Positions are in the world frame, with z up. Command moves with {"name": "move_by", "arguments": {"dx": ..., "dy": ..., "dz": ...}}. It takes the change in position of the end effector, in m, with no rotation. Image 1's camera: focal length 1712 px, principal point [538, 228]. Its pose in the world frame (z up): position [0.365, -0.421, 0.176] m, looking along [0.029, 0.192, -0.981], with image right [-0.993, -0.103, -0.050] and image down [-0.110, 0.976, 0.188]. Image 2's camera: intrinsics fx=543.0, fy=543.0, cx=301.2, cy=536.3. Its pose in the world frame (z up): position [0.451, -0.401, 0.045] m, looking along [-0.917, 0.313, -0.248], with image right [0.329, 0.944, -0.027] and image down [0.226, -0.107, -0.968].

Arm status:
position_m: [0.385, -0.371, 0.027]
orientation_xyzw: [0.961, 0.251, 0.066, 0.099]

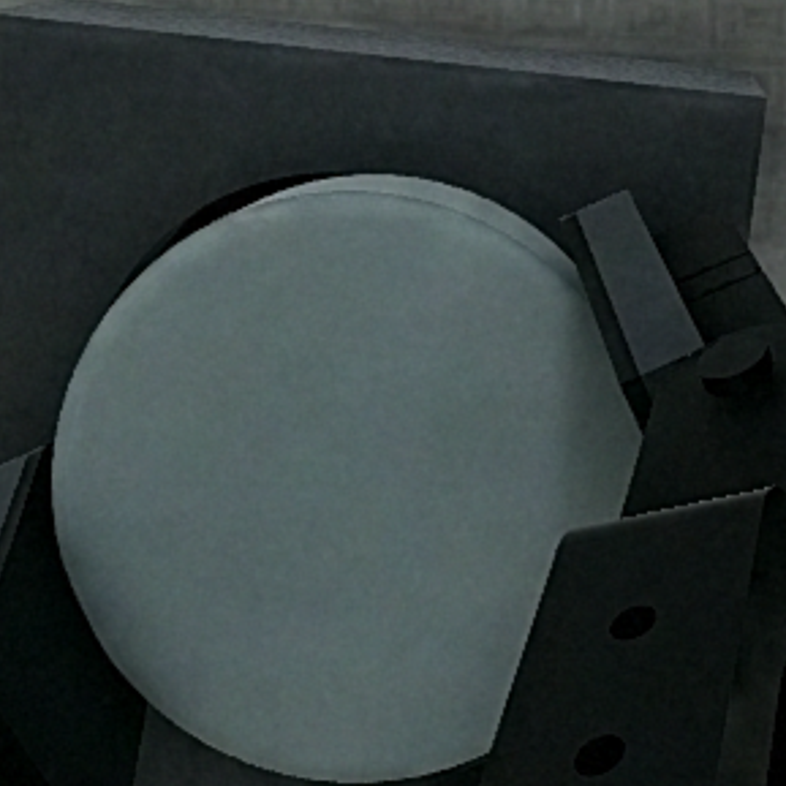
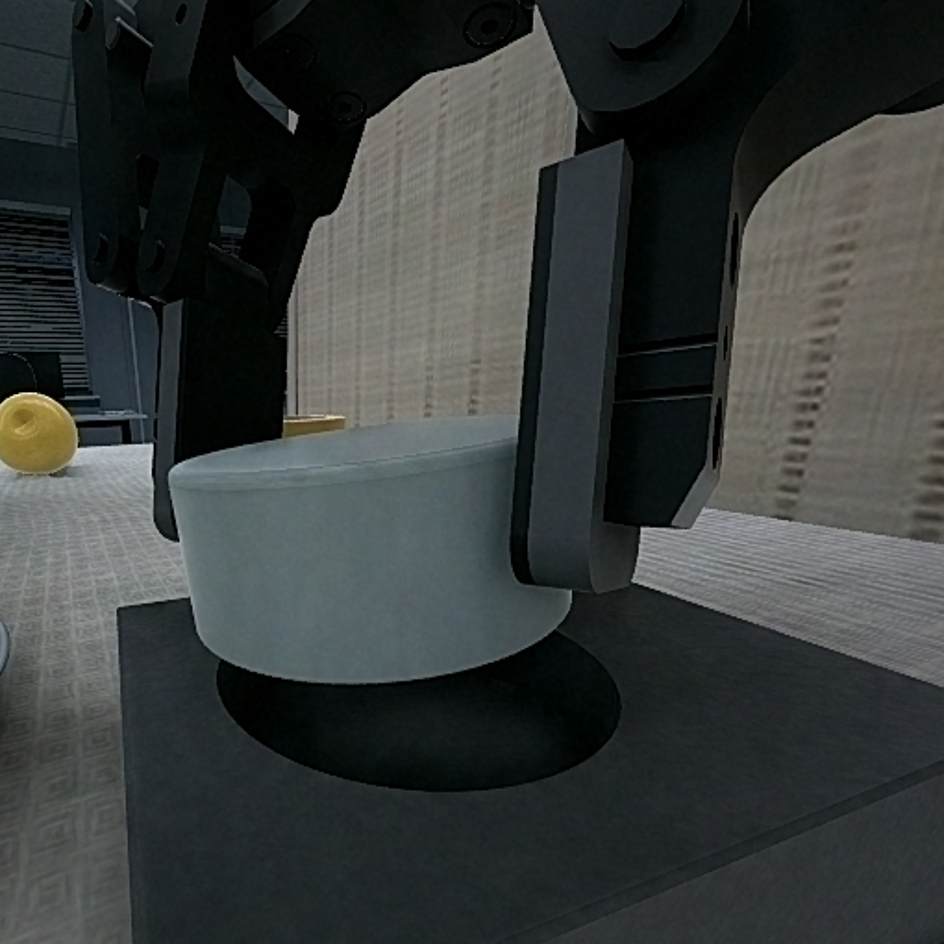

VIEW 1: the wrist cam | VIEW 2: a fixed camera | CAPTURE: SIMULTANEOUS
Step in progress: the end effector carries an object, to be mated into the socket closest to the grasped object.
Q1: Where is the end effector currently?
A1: [0.385, -0.371, 0.027]

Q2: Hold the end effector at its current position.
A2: {"name": "move_by", "arguments": {"dx": 0.000, "dy": 0.000, "dz": 0.000}}

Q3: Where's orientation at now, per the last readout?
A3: [0.961, 0.251, 0.066, 0.099]

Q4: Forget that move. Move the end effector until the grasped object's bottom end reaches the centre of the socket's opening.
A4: {"name": "move_by", "arguments": {"dx": 0.005, "dy": 0.003, "dz": -0.009}}
